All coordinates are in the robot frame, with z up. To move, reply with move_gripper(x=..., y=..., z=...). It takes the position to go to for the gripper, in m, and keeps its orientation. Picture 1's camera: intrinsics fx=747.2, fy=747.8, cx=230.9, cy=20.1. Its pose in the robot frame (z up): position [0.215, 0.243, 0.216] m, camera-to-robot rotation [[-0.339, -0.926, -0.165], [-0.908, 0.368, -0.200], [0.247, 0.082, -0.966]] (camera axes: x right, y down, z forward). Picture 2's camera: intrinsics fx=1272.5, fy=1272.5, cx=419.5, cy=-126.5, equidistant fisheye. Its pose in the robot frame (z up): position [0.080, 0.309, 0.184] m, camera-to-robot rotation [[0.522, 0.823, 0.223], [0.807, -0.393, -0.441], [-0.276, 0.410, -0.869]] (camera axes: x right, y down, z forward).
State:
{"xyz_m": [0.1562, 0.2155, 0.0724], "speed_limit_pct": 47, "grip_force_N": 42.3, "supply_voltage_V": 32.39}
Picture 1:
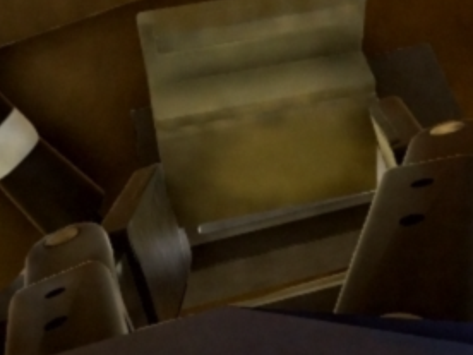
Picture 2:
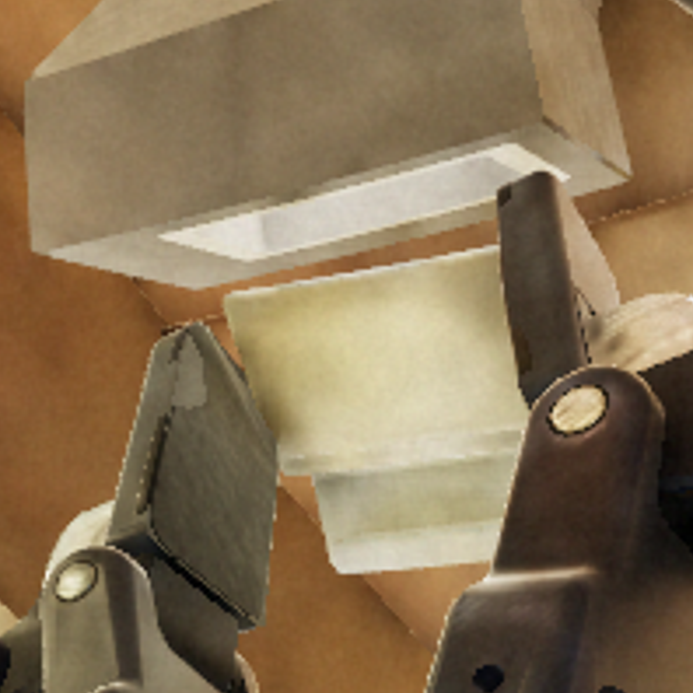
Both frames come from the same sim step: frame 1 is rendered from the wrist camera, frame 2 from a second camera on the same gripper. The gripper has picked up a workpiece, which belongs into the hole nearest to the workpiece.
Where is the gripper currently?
[0.1562, 0.2155, 0.0724]
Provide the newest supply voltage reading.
32.39 V
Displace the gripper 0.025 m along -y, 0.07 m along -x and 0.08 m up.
move_gripper(x=0.0862, y=0.1905, z=0.1524)
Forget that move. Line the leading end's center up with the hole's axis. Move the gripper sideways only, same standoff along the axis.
move_gripper(x=0.1585, y=0.2094, z=0.0702)
